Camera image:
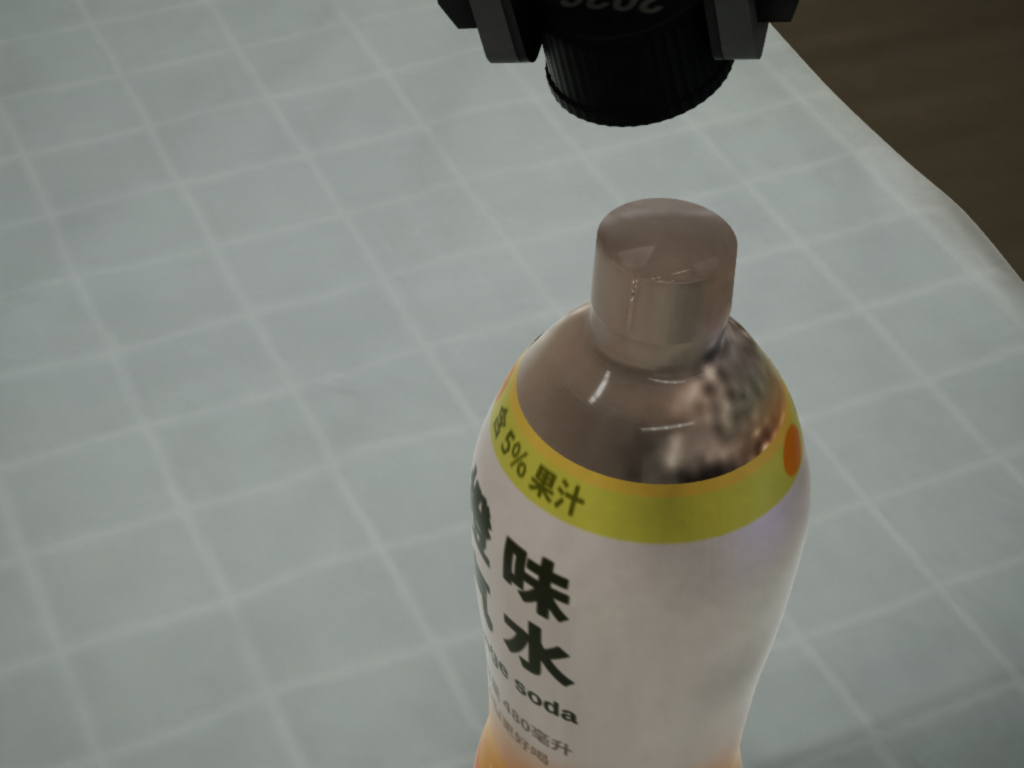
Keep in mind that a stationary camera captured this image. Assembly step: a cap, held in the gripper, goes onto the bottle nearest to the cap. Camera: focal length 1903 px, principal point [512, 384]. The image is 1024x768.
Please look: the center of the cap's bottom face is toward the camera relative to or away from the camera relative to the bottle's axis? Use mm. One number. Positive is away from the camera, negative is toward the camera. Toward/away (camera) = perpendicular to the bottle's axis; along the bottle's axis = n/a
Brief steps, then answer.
Leading end at [641, 63], bottle at [667, 239]
Gap along the axis ≈ 38.8 mm
Pushed straight on, it lands at [622, 253]
Its miss has a component of 18.2 px toward the camera
Scale that way ≈ 3.48 px/mm
Offset = 18.2 / 3.48 = 5.2 mm
Final answer: -5.2

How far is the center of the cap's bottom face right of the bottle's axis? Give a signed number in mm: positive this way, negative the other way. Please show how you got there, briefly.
Leading end at [641, 63], bottle at [667, 239]
Gap along the axis ≈ 38.8 mm
Pushed straight on, it lands at [622, 253]
Its miss has a component of 43.2 px left
Scale that way ≈ 5.71 px/mm
Offset = 43.2 / 5.71 = 7.6 mm
Final answer: -7.6

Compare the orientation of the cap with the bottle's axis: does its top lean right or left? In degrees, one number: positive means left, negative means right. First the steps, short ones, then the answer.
Leading end at [641, 63]
10 mm back along its center line: [630, 14]
If it were straight, that would be at [646, 8]
The difference has a component of 15.0 px left
At about 6.37 px/mm, that's 15.0 / 6.37 = 2.4 mm
Its top leans asin(2.4 / 10) = 14° that way, so its leading end points right
Final answer: 14

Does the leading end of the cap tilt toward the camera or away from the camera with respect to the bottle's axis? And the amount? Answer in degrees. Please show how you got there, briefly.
If it were straight, the cap would be seen about 58° from end-on
It's seen about 50° from end-on
Its top leans 58 - 50 = 8° toward the camera, so its leading end points away from the camera
Final answer: away, 8°
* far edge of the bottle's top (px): [671, 197]
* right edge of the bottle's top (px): [738, 247]
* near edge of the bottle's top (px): [663, 284]
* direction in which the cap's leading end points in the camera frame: [0.21, 0.64, 0.74]
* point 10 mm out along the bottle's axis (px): [672, 193]
